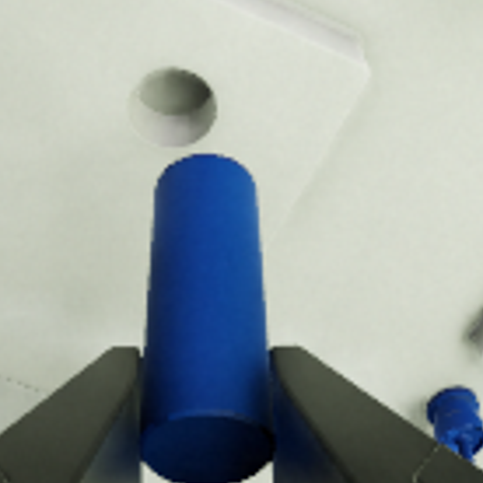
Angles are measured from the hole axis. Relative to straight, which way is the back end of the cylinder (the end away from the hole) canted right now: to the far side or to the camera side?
Far side
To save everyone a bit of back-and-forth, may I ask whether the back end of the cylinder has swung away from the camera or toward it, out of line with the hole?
Away
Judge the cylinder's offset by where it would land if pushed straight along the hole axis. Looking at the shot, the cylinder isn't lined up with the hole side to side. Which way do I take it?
Left
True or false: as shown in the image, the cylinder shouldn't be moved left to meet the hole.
False
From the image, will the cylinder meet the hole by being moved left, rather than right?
Yes
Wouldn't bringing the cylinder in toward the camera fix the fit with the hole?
No
